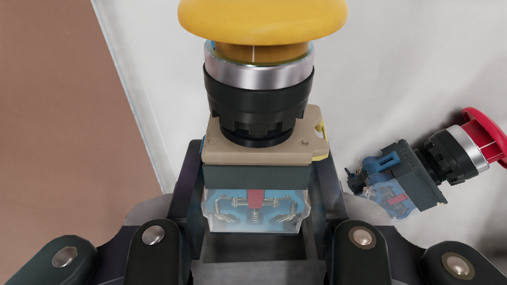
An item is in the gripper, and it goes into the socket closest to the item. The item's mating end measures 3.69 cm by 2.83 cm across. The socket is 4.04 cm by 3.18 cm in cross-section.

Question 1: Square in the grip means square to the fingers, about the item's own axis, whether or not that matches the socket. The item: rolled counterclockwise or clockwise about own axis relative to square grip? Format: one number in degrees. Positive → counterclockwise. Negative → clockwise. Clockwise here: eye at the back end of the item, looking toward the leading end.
1

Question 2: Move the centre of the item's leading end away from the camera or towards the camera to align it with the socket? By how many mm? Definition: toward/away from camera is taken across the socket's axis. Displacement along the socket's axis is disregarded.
3.2 mm towards

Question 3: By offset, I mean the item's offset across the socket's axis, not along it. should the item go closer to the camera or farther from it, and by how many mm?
closer to the camera, 3.2 mm

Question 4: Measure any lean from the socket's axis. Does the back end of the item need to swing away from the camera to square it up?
Yes

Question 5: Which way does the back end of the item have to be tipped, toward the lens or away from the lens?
Away from the lens

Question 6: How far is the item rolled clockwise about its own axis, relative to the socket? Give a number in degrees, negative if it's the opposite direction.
-1

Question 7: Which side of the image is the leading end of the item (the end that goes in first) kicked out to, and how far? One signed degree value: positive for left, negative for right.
6°

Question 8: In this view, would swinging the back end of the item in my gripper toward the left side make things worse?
No
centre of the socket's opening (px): [256, 227]
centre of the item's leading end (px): [254, 205]
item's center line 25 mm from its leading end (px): [255, 161]
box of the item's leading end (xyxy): [210, 179, 297, 237]
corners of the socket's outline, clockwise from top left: [214, 202], [301, 198], [311, 259], [202, 263]
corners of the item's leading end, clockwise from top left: [218, 179], [290, 180], [297, 237], [210, 236]
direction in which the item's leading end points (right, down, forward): [-0.02, 0.76, 0.64]
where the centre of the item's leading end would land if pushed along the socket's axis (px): [256, 221]
